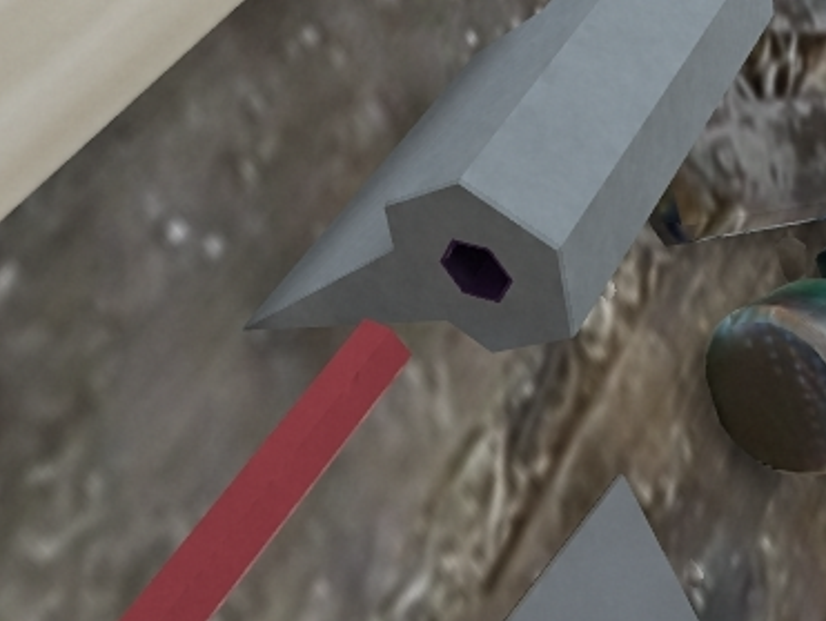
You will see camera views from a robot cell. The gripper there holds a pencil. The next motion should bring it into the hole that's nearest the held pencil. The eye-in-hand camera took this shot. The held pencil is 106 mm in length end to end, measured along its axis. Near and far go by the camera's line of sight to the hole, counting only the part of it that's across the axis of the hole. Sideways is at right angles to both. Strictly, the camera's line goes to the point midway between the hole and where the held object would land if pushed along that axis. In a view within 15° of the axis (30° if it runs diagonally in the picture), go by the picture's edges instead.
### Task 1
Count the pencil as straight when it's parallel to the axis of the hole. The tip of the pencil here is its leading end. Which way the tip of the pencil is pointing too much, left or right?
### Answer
It points too much to the right.

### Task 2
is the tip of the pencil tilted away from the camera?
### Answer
no

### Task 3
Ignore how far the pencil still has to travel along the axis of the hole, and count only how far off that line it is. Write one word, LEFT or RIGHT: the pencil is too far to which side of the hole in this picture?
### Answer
LEFT

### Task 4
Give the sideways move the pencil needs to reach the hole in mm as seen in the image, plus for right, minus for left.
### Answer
+2.8 mm

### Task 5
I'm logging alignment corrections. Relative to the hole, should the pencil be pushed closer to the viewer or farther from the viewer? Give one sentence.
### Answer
It should be pushed closer to the viewer.
